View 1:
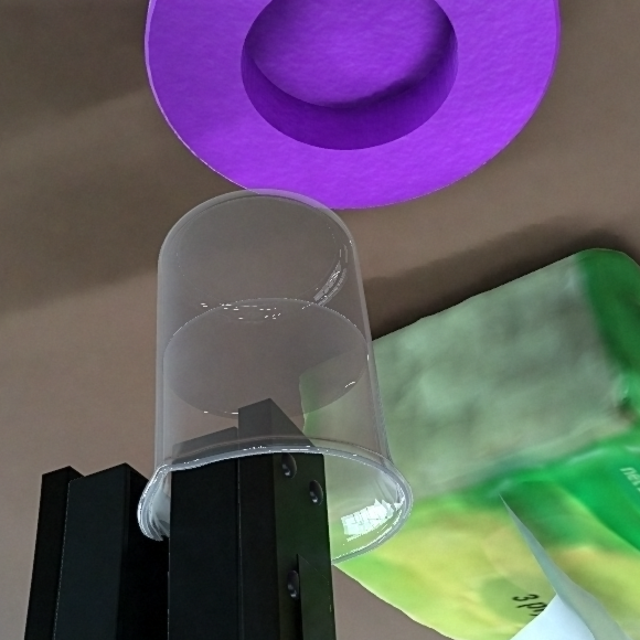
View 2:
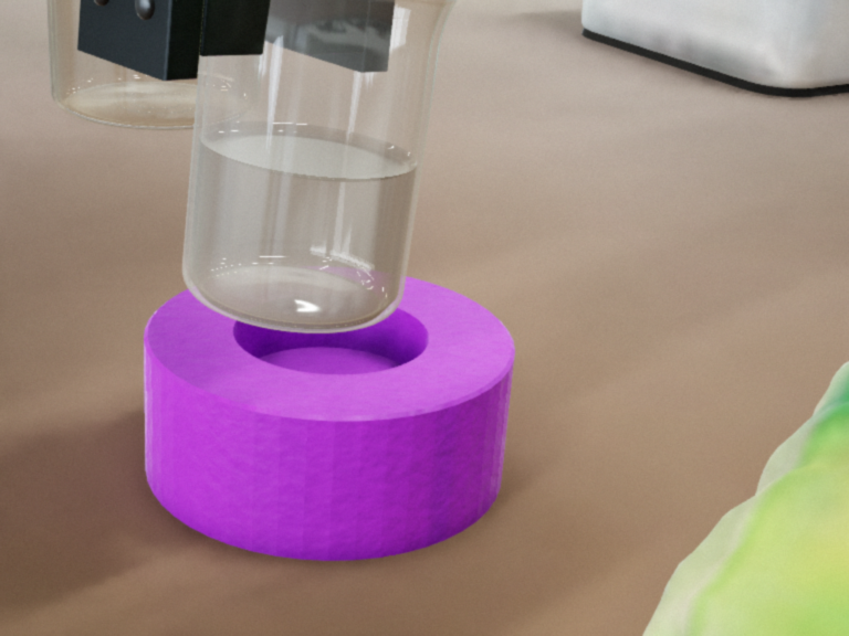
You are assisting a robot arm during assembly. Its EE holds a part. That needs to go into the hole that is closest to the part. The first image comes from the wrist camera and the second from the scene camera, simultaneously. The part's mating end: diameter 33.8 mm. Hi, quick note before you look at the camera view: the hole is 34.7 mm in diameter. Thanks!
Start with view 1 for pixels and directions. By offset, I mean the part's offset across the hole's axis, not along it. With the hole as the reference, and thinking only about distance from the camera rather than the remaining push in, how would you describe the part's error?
Further from the camera than the target
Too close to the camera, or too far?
Too far.
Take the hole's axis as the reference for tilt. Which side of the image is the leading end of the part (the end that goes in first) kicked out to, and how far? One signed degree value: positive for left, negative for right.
5°
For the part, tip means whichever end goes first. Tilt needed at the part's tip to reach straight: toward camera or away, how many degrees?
Toward, 2°
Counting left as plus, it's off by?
15 mm
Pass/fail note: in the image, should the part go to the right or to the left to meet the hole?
To the right
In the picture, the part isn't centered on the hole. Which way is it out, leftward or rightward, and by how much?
Leftward, 15 mm
